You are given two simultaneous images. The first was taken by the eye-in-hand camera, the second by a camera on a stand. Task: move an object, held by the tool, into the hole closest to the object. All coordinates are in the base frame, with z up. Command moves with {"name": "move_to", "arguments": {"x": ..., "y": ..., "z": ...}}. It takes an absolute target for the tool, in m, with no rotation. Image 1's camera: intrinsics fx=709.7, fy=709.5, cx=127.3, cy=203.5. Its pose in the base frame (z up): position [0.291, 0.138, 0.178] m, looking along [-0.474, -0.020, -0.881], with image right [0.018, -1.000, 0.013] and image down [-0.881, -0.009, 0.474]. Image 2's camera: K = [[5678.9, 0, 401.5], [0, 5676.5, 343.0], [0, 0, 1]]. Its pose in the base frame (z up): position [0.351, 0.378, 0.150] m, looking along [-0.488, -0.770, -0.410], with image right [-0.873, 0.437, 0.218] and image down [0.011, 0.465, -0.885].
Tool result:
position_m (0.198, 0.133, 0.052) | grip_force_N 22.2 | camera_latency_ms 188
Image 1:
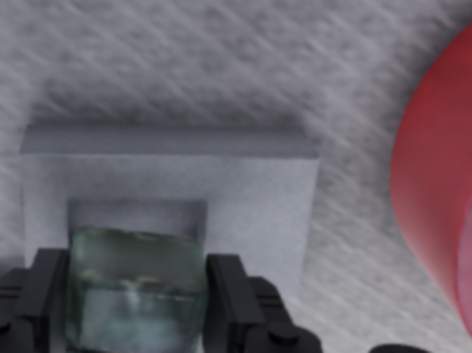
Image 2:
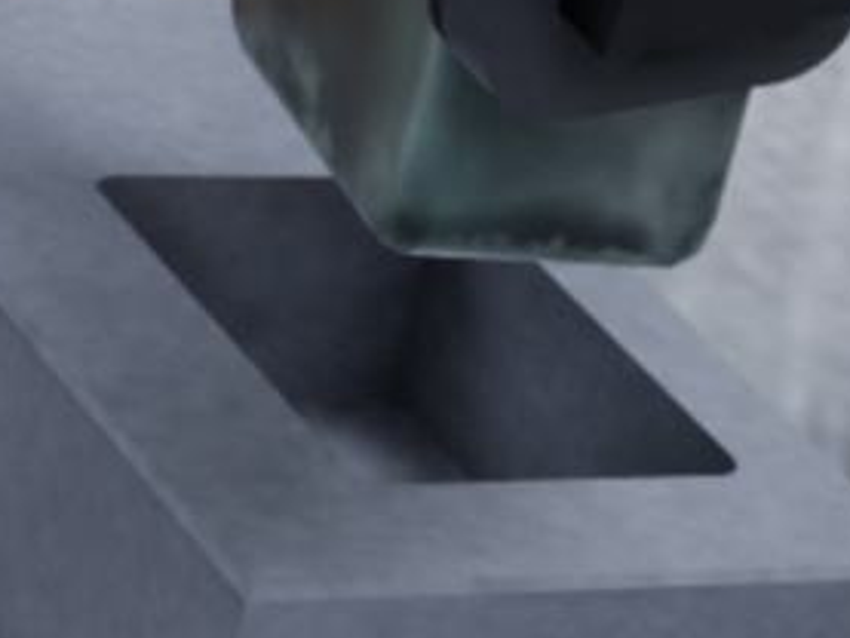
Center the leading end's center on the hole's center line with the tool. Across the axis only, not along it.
{"name": "move_to", "arguments": {"x": 0.198, "y": 0.133, "z": 0.052}}
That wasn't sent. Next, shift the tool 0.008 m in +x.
{"name": "move_to", "arguments": {"x": 0.206, "y": 0.133, "z": 0.052}}
